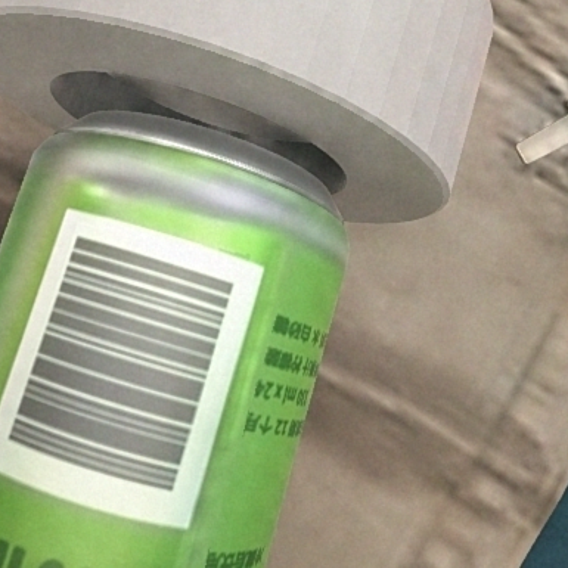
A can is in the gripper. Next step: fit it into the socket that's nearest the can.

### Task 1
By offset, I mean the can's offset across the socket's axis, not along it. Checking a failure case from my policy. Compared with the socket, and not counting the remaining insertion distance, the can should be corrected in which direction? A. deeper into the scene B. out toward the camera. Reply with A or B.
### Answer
A
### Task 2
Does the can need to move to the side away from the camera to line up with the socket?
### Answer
Yes
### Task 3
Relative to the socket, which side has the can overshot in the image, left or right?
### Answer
Right
